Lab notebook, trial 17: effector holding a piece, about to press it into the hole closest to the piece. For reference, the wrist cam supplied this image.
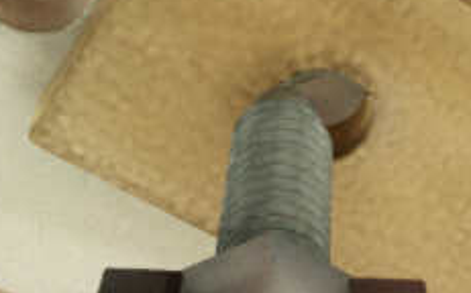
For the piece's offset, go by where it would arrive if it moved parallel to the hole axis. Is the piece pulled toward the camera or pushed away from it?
pulled

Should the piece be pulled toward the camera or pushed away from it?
pushed

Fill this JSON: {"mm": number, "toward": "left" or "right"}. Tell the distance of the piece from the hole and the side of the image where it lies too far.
{"mm": 4.0, "toward": "left"}

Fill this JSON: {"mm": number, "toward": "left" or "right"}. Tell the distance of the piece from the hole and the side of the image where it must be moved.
{"mm": 4.0, "toward": "right"}

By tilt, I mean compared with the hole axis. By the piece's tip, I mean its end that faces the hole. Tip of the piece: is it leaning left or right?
Right.

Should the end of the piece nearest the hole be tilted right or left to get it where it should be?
left

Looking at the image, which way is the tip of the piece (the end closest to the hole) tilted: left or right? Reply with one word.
right
